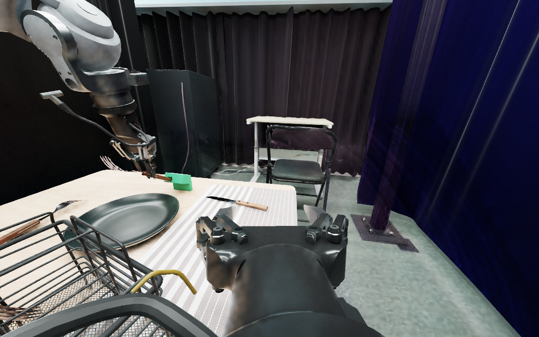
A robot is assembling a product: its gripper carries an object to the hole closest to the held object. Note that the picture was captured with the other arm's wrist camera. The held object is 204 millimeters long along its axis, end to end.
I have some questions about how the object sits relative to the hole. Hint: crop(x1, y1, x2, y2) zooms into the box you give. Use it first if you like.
crop(110, 130, 210, 230)
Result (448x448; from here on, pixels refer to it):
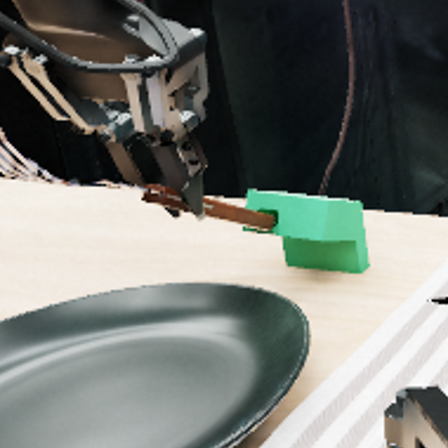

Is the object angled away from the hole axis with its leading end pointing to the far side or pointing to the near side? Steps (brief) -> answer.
If it were straight, the object would be seen about 36° from end-on
It's seen about 35° from end-on
Its rear end leans 36 - 35 = 1° to the near side, so its leading end points to the far side
Answer: far side

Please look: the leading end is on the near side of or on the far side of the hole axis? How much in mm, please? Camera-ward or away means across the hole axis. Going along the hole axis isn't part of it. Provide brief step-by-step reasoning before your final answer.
Leading end at (262, 222), hole at (266, 217)
Gap along the axis ≈ 2.7 mm
Pushed straight in, it lands at (265, 222)
Its miss has a component of 0.8 px to the far side
Scale that way ≈ 1.35 px/mm
Offset = 0.8 / 1.35 = 0.6 mm
Answer: 0.6 mm to the far side

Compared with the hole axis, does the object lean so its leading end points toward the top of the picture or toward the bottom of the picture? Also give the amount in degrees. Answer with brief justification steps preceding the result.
Leading end at (262, 222)
50 mm back along its center line: (212, 209)
If it were straight, that would be at (208, 221)
The difference has a component of 12.2 px toward the top of the picture
At about 1.6 px/mm, that's 12.2 / 1.6 = 7.6 mm
Its rear end leans asin(7.6 / 50) = 9° that way, so its leading end points toward the bottom of the picture
Answer: 9° down
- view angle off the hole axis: 36°
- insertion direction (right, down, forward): [0.10, 0.07, 0.99]
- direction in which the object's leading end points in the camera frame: [0.07, 0.22, 0.97]
